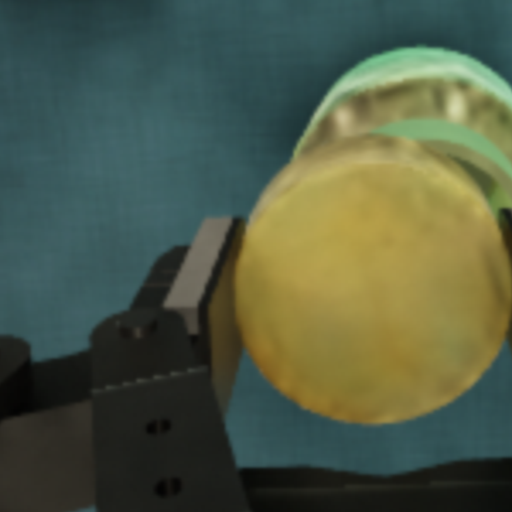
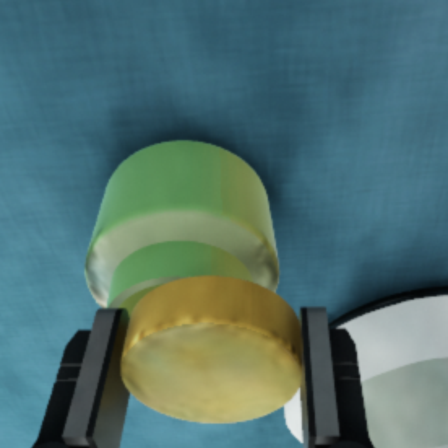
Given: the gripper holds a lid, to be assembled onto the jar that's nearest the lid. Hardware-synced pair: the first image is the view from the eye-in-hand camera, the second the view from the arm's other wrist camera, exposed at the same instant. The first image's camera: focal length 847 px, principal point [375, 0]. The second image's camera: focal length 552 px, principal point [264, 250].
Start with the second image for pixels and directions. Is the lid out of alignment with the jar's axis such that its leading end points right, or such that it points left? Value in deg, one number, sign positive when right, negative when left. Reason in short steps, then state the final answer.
Leading end at [215, 333]
10 mm back along its center line: [213, 363]
If it were straight, that would be at [215, 363]
The difference has a component of 2.3 px left
At about 3.81 px/mm, that's 2.3 / 3.81 = 0.6 mm
Its back end leans asin(0.6 / 10) = 3° that way, so its leading end points right
Answer: 3
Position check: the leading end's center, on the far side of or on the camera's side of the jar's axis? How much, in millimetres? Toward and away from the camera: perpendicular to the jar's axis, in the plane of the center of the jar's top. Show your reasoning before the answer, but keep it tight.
The second image: leading end at [215, 333], jar at [181, 327]
The first image: leading end at [372, 257], jar at [424, 247]
Let g be the gap along the axis, d the offset away from the second image's camera, and s the offset to the right in the second image
s ≈ 9.5 mm
In the second image it looks 1.3 mm out along the axis: 0.79 g + 0.61 d - 0.02 s = 1.3
In the first image it looks 1.5 mm out along the axis: 0.42 g - 0.9 d - 0.12 s = 1.5
Solving: g = 3.1 mm, d = -1.5 mm
Answer: 1.5 mm to the camera's side
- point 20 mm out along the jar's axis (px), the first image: [426, 301]
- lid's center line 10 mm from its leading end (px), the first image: [373, 283]
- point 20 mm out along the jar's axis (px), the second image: [178, 390]
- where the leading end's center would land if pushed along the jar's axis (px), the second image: [215, 324]
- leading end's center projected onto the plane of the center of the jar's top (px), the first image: [373, 250]
